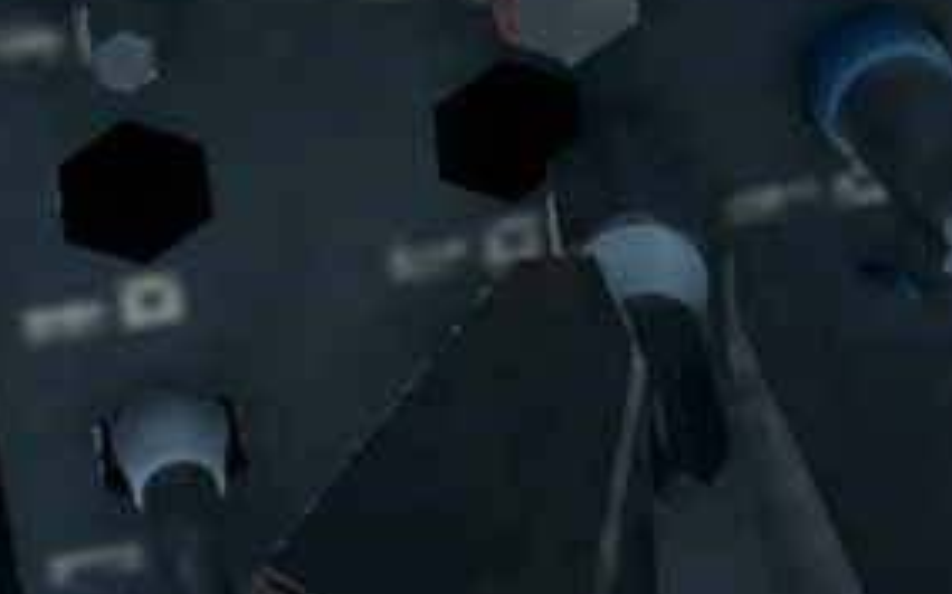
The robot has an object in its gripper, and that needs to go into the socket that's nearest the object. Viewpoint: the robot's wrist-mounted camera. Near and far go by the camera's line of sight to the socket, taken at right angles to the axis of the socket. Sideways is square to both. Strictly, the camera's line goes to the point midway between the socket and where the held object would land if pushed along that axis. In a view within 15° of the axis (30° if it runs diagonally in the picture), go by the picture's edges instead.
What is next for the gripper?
Tilt the object's tail end 7° right and 9° to the far side, pivoting on its leading end. Move the object 3 mm left and 3 mm to the near side. Then slide it straight in.

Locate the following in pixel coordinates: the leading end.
(614, 185)

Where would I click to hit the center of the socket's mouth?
(510, 131)

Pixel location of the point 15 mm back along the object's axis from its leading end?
(650, 349)

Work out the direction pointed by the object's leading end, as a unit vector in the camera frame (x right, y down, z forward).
[0.00, -0.37, 0.93]

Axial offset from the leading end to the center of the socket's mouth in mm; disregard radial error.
3 mm
